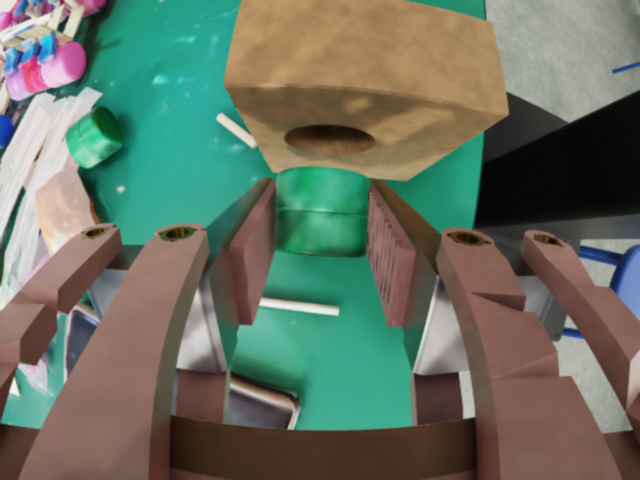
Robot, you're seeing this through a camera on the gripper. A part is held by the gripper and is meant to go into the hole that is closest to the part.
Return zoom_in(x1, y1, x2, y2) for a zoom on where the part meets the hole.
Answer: zoom_in(170, 60, 410, 300)
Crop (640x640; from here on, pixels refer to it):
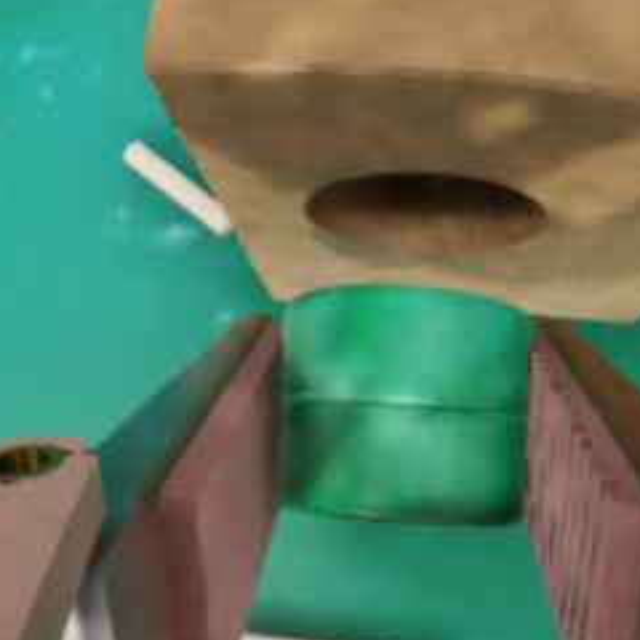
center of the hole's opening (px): (426, 216)
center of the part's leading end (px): (410, 309)
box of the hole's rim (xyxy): [303, 172, 549, 251]
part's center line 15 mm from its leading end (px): (401, 426)
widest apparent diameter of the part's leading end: 248 px
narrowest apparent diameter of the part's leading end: 48 px
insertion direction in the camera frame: [0.05, -1.00, 0.01]
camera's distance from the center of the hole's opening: 11.5 cm
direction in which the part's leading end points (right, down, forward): [0.07, -1.00, -0.01]
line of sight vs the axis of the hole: 71°
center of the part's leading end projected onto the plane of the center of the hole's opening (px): (415, 202)
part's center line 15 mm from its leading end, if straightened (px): (403, 426)

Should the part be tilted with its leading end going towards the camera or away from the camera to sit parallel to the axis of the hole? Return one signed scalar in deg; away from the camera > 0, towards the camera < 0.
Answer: 1

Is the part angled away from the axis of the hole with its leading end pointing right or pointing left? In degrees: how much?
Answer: 1° right

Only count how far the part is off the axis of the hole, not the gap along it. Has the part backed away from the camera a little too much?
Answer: No
